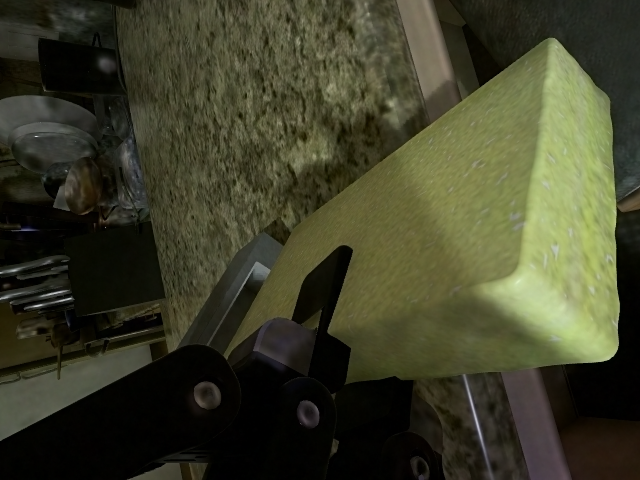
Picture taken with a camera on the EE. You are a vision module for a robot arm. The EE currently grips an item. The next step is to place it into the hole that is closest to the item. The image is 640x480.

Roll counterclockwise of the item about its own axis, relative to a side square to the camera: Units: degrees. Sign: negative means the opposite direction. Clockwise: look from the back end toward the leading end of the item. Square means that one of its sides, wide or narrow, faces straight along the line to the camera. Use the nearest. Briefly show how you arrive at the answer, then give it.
Across its leading end, its midline runs from (258, 290) to (302, 321)
Square to the camera, that would run from (269, 280) to (292, 332)
So it's rolled about 35° counterclockwise
=> 35
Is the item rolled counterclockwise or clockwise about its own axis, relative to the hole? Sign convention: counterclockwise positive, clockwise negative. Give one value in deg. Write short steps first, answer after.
Across its leading end, its midline runs from (258, 290) to (302, 321)
Matched to the hole, that would run from (258, 290) to (302, 321)
So it's rolled about 0°
=> 0
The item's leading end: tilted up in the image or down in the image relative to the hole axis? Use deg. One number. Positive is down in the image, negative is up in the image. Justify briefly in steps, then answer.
Leading end at (280, 306)
50 mm back along its center line: (357, 270)
If it were straight, that would be at (358, 271)
The difference has a component of 1.7 px up in the image
At about 3.38 px/mm, that's 1.7 / 3.38 = 0.5 mm
Its back end leans asin(0.5 / 50) = 1° that way, so its leading end points down in the image
=> 1
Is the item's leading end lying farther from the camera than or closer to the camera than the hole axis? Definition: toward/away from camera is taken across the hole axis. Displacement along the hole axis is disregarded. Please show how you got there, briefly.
Leading end at (280, 306), hole at (246, 320)
Gap along the axis ≈ 102.1 mm
Pushed straight in, it lands at (199, 342)
Its miss has a component of 51.4 px closer to the camera
Scale that way ≈ 1.61 px/mm
Offset = 51.4 / 1.61 = 31.9 mm
=> closer
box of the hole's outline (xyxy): [199, 264, 286, 384]
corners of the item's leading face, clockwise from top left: (293, 227), (332, 257), (266, 401), (213, 369)
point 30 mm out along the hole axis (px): (267, 311)
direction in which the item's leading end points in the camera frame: [-0.53, 0.34, 0.78]
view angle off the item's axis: 30°
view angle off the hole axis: 25°
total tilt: 1°
